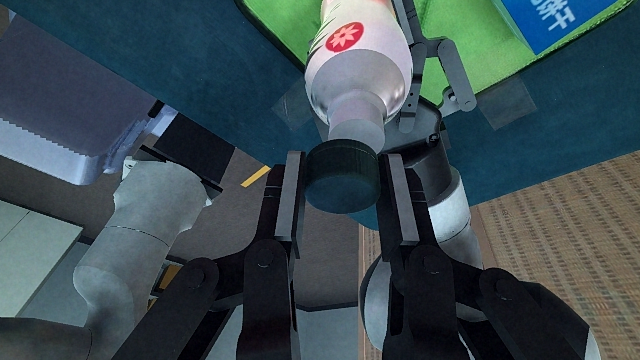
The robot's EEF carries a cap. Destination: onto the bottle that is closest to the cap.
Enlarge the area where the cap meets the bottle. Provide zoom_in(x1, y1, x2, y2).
zoom_in(260, 70, 420, 230)
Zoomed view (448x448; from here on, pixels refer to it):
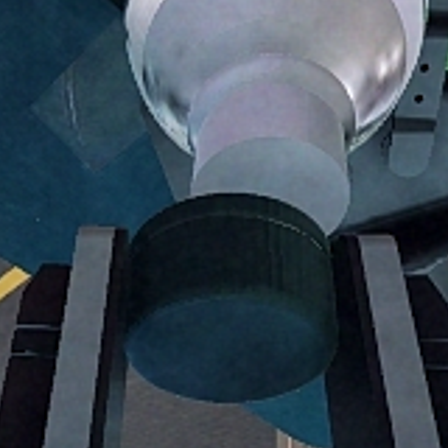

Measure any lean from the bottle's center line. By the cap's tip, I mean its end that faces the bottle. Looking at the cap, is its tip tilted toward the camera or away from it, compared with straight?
toward

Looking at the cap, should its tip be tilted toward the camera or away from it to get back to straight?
away

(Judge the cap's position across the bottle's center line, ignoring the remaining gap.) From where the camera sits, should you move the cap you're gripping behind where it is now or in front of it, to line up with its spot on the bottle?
Behind

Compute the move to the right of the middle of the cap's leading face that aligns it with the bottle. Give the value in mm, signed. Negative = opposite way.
6.3

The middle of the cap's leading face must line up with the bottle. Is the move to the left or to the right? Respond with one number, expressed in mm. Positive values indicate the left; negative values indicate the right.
-6.3

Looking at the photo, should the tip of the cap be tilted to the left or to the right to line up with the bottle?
To the right.

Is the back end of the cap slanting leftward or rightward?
It slants rightward.
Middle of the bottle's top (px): (268, 201)
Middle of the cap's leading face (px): (227, 262)
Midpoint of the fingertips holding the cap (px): (229, 302)
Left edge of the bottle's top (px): (190, 200)
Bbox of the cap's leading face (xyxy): [127, 189, 330, 319]
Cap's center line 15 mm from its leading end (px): (229, 342)
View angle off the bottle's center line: 42°
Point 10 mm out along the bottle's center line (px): (268, 243)
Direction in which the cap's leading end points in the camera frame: [0.03, -0.81, 0.58]

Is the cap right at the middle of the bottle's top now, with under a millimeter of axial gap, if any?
No
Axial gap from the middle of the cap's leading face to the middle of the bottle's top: 15.4 mm
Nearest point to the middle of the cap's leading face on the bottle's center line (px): (267, 268)
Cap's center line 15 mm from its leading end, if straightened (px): (223, 338)
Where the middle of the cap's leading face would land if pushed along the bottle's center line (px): (232, 196)
